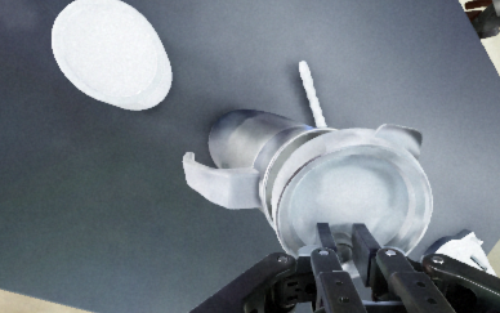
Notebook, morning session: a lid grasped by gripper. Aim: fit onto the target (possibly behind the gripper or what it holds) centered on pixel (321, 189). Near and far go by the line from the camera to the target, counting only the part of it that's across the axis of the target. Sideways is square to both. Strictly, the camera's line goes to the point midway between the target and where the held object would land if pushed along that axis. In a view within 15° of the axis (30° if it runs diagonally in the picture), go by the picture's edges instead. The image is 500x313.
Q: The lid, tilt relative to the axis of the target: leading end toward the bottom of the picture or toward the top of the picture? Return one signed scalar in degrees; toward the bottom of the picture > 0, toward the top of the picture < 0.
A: -19

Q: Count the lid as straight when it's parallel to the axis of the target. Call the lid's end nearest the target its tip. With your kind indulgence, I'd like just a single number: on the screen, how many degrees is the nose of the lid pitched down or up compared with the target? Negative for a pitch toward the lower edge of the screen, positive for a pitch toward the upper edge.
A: +19°

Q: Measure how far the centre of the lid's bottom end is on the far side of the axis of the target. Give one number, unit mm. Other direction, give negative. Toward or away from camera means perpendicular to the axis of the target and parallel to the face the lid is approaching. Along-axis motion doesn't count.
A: 8

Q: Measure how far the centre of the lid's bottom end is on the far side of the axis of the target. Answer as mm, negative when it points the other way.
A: 8

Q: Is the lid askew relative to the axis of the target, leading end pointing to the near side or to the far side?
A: Far side

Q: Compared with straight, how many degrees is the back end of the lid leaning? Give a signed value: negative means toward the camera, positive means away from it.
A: -14°

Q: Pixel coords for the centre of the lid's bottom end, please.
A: (346, 202)

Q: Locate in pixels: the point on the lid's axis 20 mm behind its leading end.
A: (352, 219)

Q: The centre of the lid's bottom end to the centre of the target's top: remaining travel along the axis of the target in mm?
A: 21 mm

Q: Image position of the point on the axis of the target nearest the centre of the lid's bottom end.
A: (336, 199)

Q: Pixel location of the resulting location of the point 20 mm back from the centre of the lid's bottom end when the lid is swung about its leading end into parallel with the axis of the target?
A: (365, 213)

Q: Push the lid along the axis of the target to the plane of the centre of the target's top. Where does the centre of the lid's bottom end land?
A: (329, 193)
